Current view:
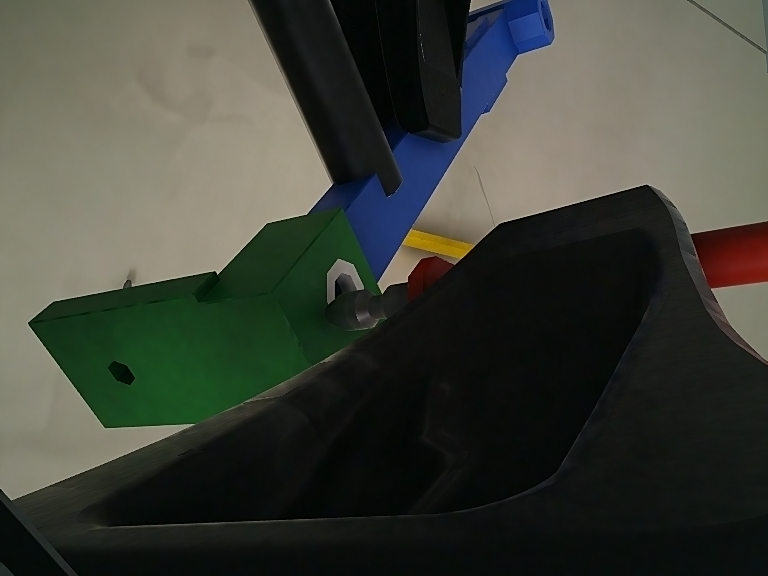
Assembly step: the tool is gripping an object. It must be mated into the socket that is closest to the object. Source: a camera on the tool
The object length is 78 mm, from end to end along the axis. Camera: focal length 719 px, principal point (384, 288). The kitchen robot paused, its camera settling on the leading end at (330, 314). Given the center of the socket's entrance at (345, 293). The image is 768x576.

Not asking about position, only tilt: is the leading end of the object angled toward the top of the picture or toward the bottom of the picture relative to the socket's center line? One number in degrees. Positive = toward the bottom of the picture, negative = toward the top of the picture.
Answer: 1
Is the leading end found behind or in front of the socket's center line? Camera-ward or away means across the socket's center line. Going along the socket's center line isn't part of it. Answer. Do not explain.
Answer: In front
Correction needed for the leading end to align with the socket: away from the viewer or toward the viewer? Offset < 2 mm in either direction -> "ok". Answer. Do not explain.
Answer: Away
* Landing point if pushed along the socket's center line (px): (324, 314)
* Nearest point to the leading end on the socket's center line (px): (351, 292)
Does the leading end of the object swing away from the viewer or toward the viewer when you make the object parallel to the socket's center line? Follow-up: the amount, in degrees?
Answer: 6° toward
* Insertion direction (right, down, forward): [-0.86, 0.12, 0.50]
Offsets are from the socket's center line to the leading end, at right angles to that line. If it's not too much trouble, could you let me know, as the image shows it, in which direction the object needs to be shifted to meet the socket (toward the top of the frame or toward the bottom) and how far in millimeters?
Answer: Toward the top of the frame, 3.0 mm
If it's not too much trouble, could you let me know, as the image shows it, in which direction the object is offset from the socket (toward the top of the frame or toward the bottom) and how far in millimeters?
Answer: Toward the bottom of the frame, 3.0 mm
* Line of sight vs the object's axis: 49°
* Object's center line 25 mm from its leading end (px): (468, 294)
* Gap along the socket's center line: 1.2 mm
